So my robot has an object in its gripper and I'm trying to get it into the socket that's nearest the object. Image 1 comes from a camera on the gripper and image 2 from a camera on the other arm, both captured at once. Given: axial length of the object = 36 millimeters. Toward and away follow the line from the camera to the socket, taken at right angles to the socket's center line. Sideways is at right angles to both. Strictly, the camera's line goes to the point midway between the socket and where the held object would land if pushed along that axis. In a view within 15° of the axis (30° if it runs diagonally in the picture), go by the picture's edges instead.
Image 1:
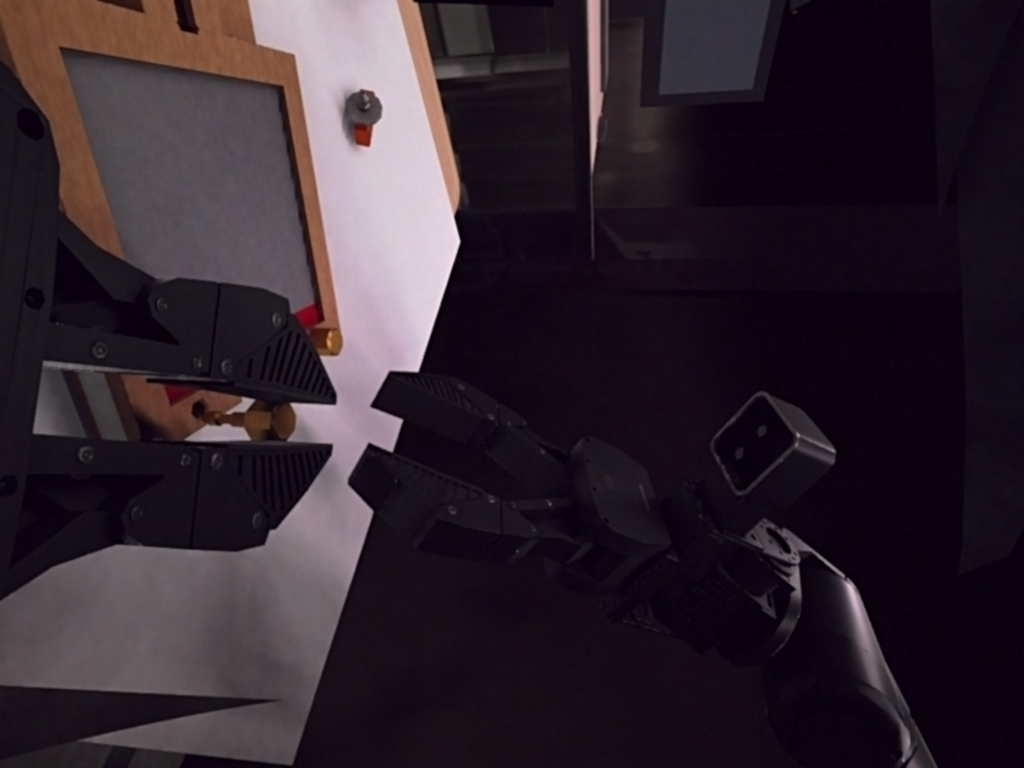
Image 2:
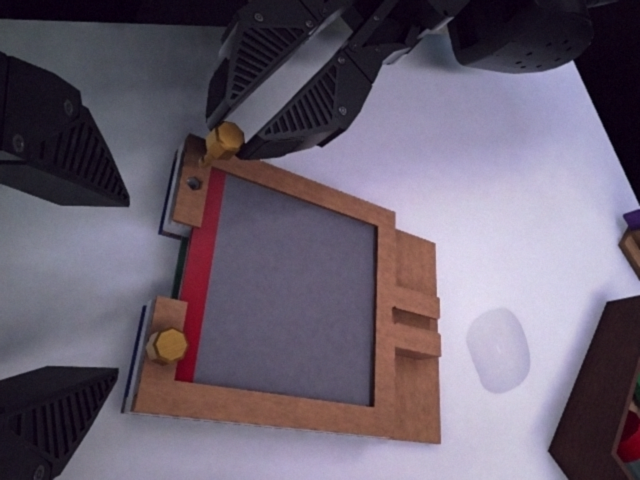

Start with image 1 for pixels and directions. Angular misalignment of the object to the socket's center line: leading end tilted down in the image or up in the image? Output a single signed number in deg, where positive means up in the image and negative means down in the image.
-1

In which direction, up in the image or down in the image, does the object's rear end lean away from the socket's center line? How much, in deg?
1° up

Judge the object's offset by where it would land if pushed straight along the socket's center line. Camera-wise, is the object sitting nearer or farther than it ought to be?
nearer

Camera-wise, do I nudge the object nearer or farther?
farther

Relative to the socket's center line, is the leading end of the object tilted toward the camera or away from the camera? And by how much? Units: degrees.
1° away
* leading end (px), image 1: [202, 417]
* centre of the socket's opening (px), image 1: [200, 410]
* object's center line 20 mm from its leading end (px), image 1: [247, 420]
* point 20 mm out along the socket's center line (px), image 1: [244, 412]
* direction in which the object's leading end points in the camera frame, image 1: [-0.98, -0.03, 0.21]
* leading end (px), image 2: [201, 166]
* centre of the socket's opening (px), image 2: [194, 182]
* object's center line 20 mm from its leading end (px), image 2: [216, 150]
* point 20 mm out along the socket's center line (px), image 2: [208, 166]
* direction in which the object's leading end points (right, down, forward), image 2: [-0.57, 0.29, 0.77]
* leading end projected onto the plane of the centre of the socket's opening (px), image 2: [196, 171]
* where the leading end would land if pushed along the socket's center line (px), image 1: [188, 416]
